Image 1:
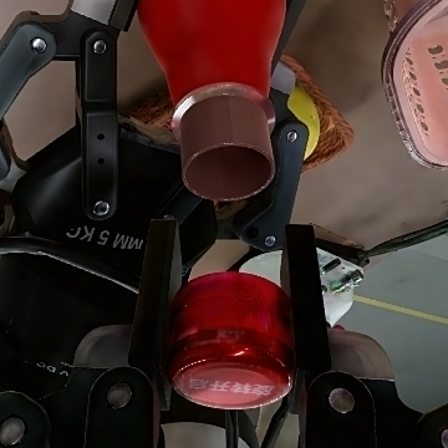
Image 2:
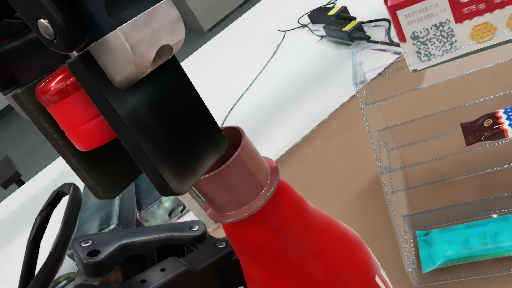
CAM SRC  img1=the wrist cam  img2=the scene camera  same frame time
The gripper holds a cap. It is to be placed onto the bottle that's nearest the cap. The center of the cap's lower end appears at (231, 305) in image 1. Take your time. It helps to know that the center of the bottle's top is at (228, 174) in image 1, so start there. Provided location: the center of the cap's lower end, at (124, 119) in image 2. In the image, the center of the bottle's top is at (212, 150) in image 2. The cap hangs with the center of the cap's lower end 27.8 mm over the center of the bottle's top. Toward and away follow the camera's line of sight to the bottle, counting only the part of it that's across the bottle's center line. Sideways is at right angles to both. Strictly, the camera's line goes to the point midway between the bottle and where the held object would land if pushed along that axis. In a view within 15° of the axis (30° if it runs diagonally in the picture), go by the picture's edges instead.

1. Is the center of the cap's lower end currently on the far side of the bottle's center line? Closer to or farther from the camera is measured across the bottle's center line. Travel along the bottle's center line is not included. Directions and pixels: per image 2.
No
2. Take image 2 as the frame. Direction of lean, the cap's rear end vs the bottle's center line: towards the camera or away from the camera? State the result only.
Away
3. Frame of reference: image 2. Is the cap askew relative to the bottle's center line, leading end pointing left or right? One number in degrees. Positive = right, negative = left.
-4
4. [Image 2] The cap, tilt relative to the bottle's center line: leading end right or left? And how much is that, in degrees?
Left, 4°
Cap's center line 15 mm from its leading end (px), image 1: (231, 367)
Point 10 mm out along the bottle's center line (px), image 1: (232, 207)
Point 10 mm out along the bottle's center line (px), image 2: (194, 127)
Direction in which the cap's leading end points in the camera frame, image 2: [0.49, 0.79, 0.38]
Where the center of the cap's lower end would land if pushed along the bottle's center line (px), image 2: (184, 187)
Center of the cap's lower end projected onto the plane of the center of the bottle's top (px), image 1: (221, 208)
